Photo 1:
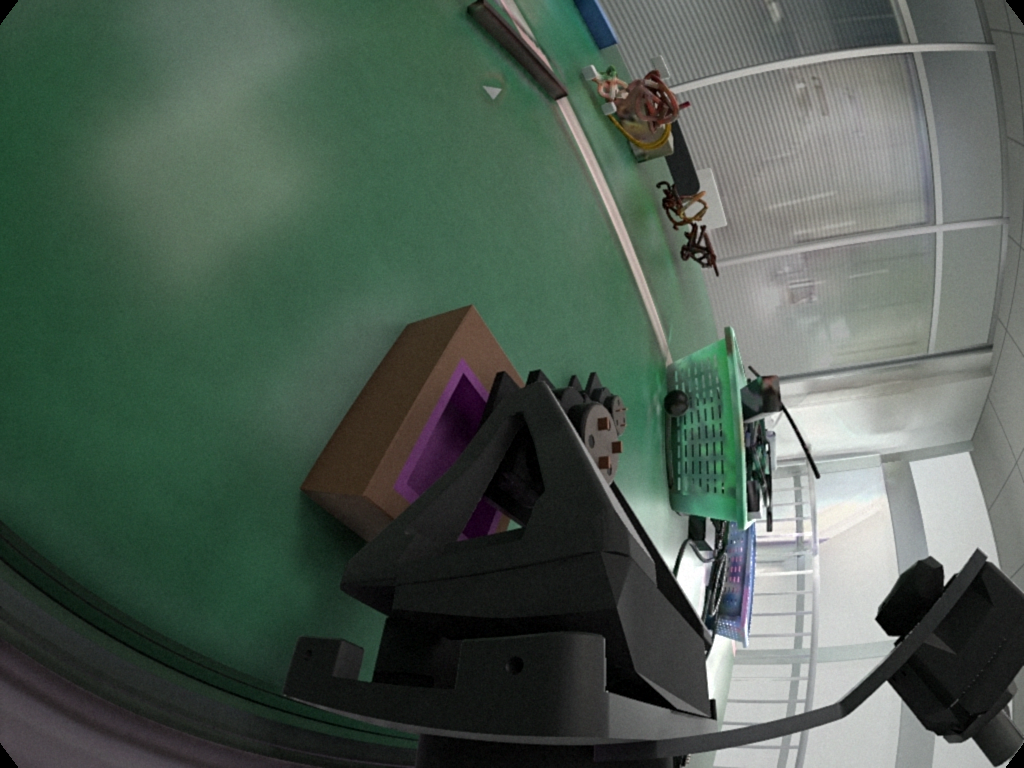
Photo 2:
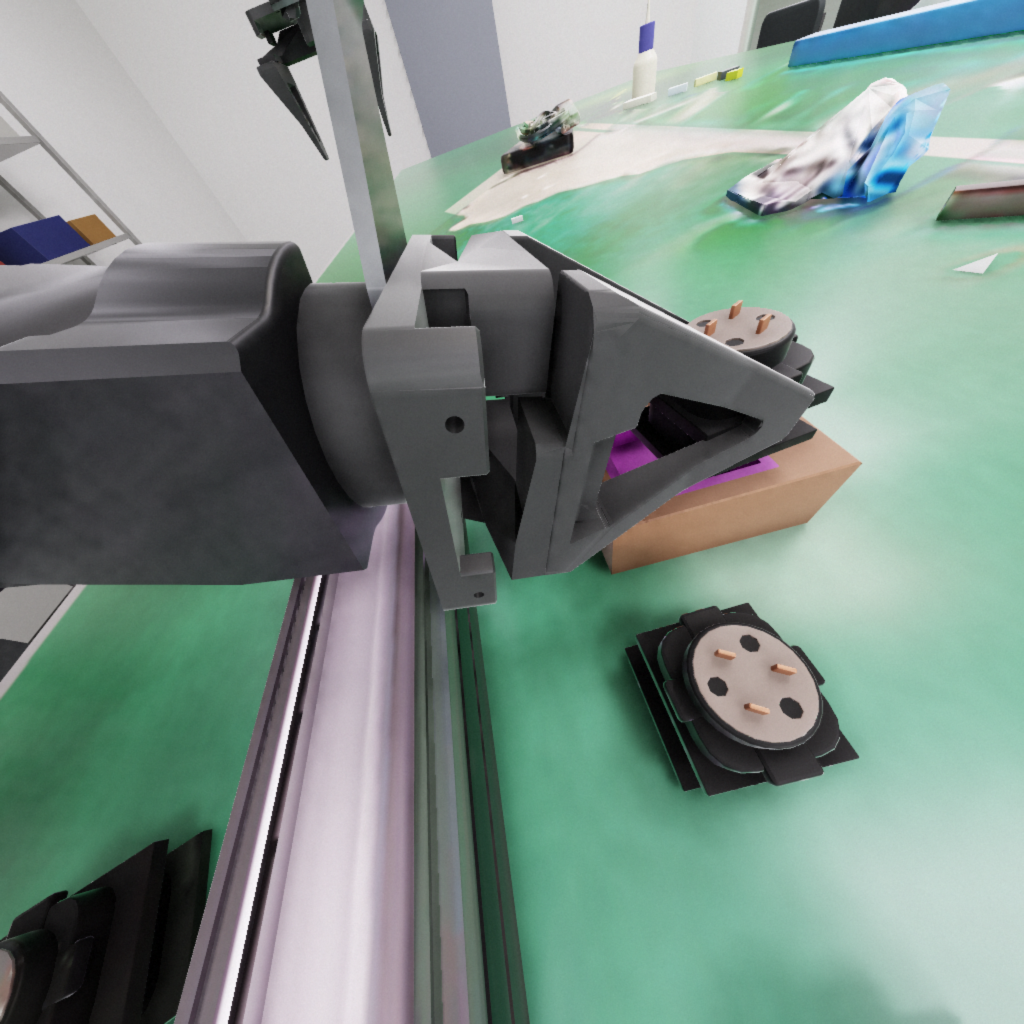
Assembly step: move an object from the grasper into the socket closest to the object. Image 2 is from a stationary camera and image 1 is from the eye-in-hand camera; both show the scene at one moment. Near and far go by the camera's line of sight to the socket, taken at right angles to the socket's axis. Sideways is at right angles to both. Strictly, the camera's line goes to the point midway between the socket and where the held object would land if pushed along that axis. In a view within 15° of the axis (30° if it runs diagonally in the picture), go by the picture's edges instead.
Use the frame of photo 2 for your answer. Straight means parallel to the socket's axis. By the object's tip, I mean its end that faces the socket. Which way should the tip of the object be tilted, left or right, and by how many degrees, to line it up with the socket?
Left, 2.0 degrees

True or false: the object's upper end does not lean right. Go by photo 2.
true

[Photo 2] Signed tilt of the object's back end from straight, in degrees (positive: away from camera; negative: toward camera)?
+2.5°

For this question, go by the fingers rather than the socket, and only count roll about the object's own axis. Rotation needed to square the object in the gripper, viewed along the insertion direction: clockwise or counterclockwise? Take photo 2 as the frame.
Clockwise

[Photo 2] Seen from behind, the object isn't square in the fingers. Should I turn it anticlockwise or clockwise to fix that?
clockwise

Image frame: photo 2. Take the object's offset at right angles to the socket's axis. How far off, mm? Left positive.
-11.7 mm

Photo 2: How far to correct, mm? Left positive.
11.7 mm

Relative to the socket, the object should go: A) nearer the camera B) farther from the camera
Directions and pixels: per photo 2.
B

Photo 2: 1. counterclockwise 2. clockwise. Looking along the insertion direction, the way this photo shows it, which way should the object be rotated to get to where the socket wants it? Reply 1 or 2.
2

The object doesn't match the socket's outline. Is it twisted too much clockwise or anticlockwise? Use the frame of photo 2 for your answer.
anticlockwise
